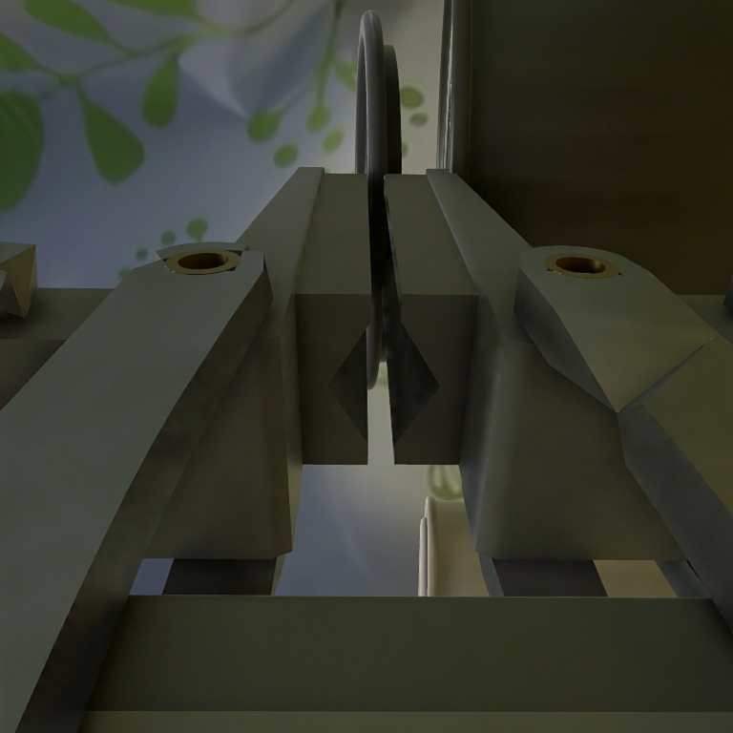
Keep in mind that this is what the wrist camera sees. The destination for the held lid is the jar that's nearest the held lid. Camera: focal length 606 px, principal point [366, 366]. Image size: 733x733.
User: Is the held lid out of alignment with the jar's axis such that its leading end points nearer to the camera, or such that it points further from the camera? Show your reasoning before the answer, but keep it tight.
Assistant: If it were straight, the held lid would be seen about 93° from end-on
It's seen about 85° from end-on
Its tail end leans 93 - 85 = 8° nearer to the camera, so its leading end points further from the camera
Answer: further
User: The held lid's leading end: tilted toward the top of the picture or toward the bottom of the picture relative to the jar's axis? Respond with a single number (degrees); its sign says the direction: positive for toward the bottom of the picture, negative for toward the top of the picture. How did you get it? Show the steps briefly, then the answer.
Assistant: Leading end at [385, 212]
10 mm back along its center line: [345, 212]
If it were straight, that would be at [345, 212]
The difference has a component of 0.3 px toward the top of the picture
At about 4.19 px/mm, that's 0.3 / 4.19 = 0.1 mm
Its tail end leans asin(0.1 / 10) = 1° that way, so its leading end points toward the bottom of the picture
Answer: 1
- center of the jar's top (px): [440, 185]
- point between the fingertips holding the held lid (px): [374, 235]
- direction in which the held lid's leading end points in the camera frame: [1.00, 0.00, 0.05]
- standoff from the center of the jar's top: 13.3 mm
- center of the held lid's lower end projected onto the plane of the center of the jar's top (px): [440, 212]
